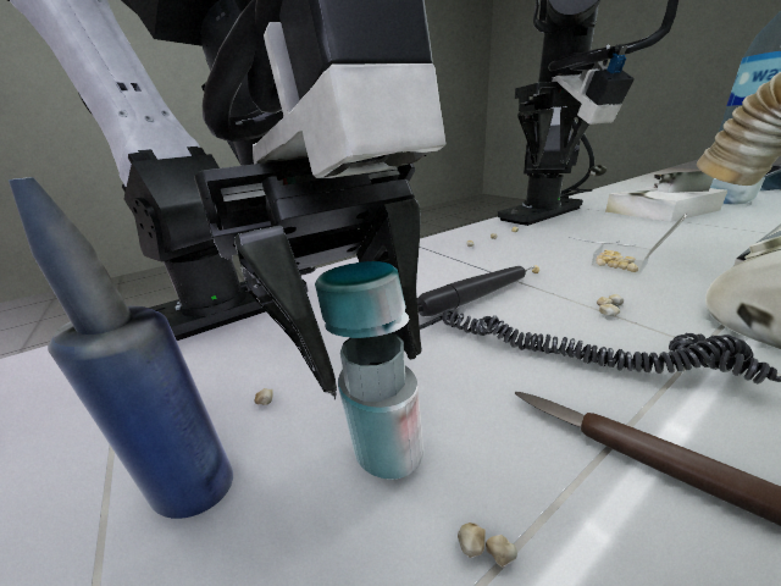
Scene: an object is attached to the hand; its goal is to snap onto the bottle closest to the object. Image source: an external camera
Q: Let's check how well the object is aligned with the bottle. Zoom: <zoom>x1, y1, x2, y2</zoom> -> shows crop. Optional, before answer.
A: <zoom>290, 240, 450, 400</zoom>
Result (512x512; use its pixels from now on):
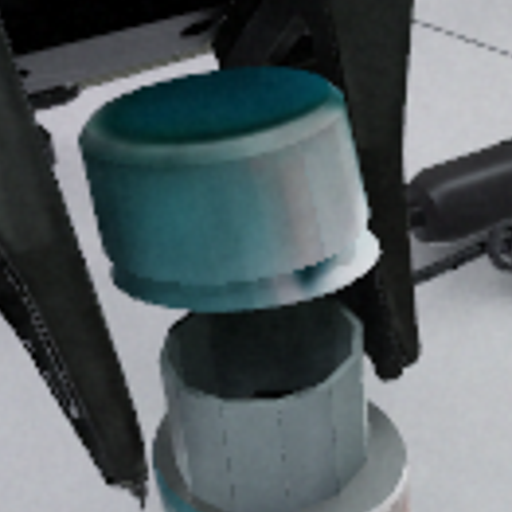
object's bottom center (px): x=242, y=254
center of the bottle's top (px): x=261, y=341
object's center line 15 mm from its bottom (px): x=226, y=159
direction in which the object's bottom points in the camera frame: [0.13, 0.95, 0.30]
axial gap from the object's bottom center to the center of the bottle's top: 12.8 mm
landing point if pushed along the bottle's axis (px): x=250, y=325
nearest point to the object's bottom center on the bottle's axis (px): x=253, y=269
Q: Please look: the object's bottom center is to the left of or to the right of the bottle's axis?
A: left
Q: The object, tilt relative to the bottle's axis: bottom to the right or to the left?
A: right
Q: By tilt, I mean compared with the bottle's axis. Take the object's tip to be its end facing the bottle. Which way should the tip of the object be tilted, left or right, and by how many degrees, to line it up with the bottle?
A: Left, 2.5 degrees
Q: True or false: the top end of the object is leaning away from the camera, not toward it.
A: True
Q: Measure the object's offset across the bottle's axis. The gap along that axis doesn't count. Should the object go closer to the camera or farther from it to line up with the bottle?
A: Closer
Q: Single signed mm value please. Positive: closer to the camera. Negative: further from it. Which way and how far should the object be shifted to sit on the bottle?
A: 4.5
